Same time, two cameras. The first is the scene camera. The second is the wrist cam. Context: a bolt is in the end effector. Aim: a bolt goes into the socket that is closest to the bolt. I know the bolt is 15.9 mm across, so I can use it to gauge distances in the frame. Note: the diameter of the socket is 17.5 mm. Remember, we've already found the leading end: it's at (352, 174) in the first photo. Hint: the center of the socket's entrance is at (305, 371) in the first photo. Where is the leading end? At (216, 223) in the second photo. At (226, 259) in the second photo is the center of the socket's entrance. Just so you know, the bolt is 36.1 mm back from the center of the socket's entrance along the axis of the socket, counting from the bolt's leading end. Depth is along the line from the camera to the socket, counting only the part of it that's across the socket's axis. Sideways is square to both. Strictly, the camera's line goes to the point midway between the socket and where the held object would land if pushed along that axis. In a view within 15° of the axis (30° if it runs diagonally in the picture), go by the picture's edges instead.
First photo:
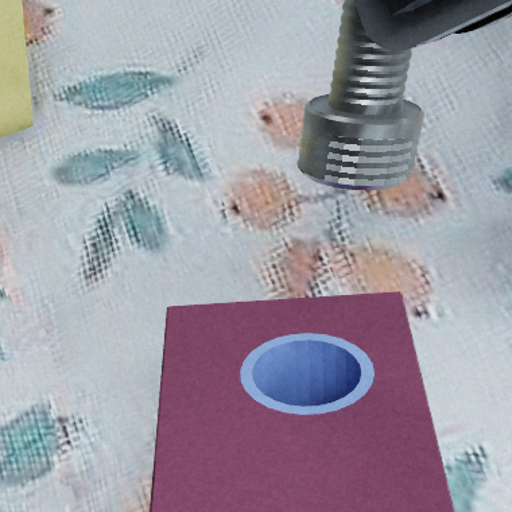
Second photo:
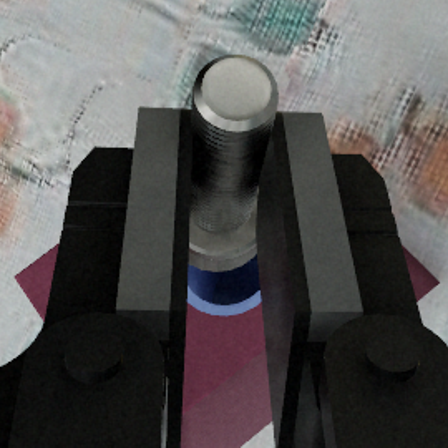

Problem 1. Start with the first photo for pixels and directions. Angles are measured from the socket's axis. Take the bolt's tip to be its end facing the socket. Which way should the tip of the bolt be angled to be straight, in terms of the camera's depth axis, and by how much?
Away from the camera, 11°

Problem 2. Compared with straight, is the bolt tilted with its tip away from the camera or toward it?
It's tilted with its tip toward the camera.

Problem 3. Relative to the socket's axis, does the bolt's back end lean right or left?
right

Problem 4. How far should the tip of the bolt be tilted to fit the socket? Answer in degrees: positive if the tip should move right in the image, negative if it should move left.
+9°

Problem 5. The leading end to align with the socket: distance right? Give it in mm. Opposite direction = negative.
-7.3

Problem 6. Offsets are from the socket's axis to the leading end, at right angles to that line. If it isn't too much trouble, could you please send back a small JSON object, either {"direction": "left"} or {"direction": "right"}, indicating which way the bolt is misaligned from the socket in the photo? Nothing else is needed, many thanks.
{"direction": "right"}
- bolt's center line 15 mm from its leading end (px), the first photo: (370, 69)
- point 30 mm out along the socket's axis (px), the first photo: (301, 218)
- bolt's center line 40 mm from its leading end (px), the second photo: (231, 122)
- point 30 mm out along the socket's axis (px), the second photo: (193, 205)
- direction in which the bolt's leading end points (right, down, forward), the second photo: [-0.12, 0.40, 0.91]
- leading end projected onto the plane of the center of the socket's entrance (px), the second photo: (253, 286)
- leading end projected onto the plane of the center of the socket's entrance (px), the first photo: (351, 366)
